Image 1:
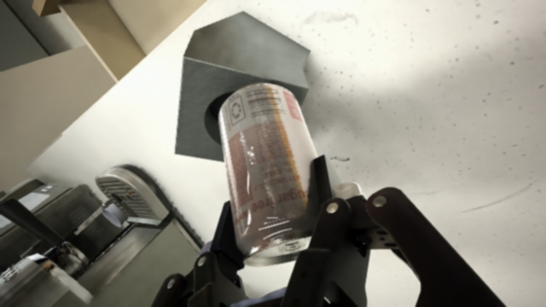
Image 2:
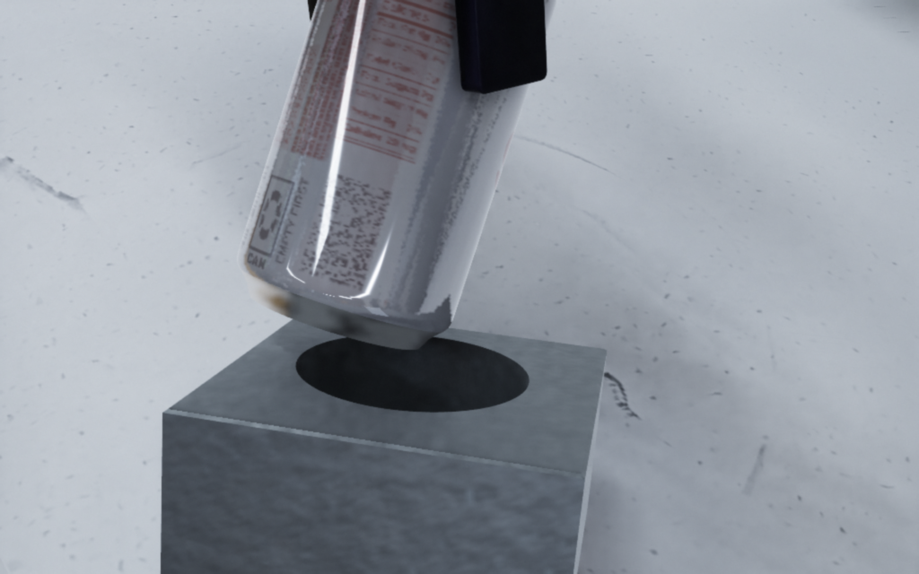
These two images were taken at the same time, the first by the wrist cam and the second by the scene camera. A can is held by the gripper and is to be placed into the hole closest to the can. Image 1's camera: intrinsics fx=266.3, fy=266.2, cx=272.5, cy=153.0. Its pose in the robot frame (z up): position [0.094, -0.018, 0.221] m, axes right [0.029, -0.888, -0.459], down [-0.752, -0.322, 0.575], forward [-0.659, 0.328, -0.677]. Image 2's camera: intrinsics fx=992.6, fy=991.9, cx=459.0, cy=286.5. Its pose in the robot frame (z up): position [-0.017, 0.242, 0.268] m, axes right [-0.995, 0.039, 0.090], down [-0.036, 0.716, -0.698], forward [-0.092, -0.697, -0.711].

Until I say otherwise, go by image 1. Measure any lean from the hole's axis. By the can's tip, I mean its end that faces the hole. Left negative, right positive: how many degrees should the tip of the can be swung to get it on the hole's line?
10°
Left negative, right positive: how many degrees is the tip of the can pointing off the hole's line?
-10°
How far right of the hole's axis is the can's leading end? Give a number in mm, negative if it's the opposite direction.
12
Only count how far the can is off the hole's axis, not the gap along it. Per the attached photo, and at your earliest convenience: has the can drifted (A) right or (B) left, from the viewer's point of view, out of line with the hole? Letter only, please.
A
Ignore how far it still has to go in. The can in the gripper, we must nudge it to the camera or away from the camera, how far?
Away from the camera, 21 mm.
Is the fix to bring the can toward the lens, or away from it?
Away from the lens, 21 mm.
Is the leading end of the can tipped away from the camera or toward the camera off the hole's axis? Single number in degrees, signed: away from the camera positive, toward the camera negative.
-14
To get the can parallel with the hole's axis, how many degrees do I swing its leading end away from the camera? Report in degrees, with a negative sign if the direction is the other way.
14
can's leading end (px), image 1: (256, 106)
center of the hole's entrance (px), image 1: (241, 123)
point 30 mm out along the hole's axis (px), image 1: (240, 148)
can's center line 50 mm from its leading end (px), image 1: (271, 164)
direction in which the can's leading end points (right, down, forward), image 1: [-0.22, -0.82, 0.52]
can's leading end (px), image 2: (335, 322)
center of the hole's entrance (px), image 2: (413, 368)
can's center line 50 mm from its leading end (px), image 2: (394, 138)
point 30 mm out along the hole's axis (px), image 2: (422, 253)
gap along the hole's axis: 8 mm
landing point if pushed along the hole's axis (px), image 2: (333, 349)
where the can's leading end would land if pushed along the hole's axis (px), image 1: (256, 101)
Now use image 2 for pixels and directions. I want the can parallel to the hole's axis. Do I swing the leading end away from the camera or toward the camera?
away
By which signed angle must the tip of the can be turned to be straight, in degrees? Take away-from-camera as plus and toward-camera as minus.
+10°
